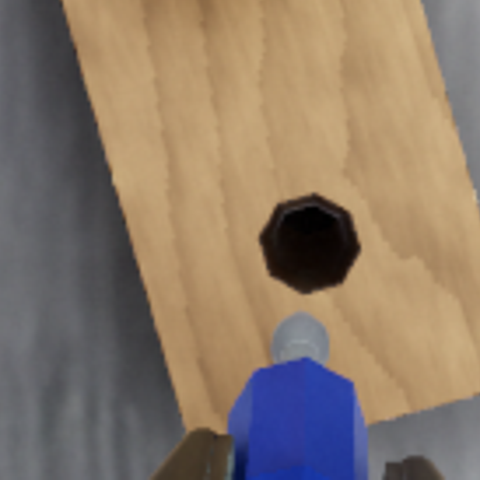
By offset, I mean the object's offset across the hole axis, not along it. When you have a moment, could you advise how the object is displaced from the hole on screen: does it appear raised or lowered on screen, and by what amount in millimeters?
Raised, 2.1 mm

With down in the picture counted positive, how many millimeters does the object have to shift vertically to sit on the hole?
2.1 mm

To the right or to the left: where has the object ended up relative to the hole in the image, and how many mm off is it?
To the left, 0.8 mm

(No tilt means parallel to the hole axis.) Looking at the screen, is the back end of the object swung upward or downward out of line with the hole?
downward

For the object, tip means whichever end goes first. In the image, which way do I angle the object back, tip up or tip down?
Tip down

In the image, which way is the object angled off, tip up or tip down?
Tip up
